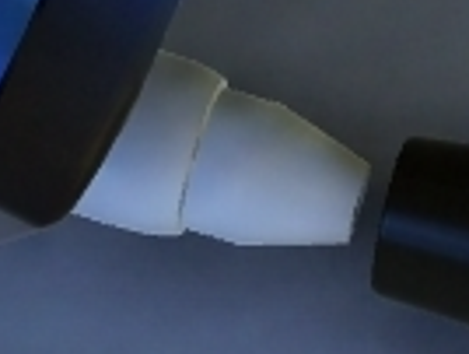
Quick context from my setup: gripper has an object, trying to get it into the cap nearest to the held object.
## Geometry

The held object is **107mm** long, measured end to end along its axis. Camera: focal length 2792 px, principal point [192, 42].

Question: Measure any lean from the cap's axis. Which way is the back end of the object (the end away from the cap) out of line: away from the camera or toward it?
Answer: Toward it
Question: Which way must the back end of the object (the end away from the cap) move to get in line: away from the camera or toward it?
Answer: Away from the camera
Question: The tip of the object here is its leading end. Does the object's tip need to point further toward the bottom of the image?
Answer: No
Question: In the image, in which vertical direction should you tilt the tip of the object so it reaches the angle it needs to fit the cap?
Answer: Up
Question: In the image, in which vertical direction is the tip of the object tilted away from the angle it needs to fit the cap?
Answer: Down
